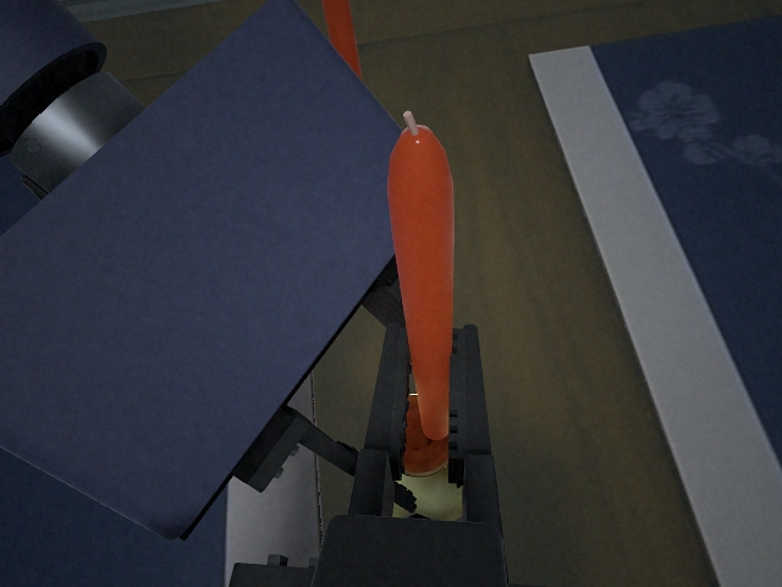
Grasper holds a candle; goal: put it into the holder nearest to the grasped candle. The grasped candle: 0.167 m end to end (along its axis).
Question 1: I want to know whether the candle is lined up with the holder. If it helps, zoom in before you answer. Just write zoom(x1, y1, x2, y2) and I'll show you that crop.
zoom(340, 340, 530, 530)
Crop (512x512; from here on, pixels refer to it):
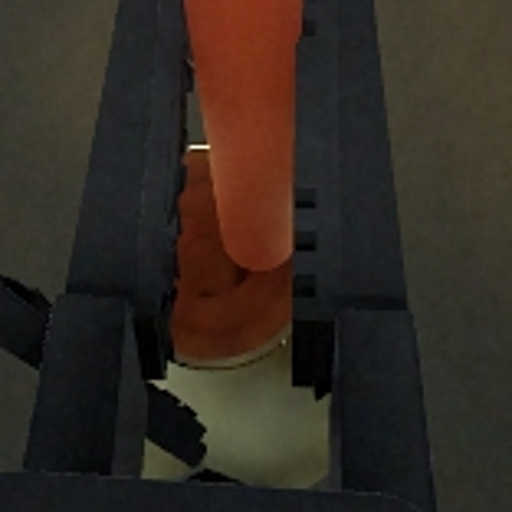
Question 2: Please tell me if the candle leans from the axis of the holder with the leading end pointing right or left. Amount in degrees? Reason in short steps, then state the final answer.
Leading end at (258, 234)
50 mm back along its center line: (252, 137)
If it were straight, that would be at (254, 141)
The difference has a component of 1.9 px left
At about 8.18 px/mm, that's 1.9 / 8.18 = 0.2 mm
Its top leans asin(0.2 / 50) = 0° that way
Final answer: 0°
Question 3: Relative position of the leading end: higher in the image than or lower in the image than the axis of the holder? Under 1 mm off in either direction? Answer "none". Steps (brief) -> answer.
Leading end at (258, 234), holder at (210, 251)
Gap along the axis ≈ 2.3 mm
Pushed straight in, it lands at (259, 237)
Its miss has a component of 12.5 px toward the top of the picture
Scale that way ≈ 6.51 px/mm
Offset = 12.5 / 6.51 = 1.9 mm
Final answer: higher
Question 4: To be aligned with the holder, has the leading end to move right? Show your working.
Leading end at (258, 234), holder at (210, 251)
Gap along the axis ≈ 2.3 mm
Pushed straight in, it lands at (259, 237)
Its miss has a component of 48.9 px right
Scale that way ≈ 6.39 px/mm
Offset = 48.9 / 6.39 = 7.7 mm
Final answer: no
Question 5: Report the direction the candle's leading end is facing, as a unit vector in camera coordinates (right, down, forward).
[0.09, 0.47, 0.88]
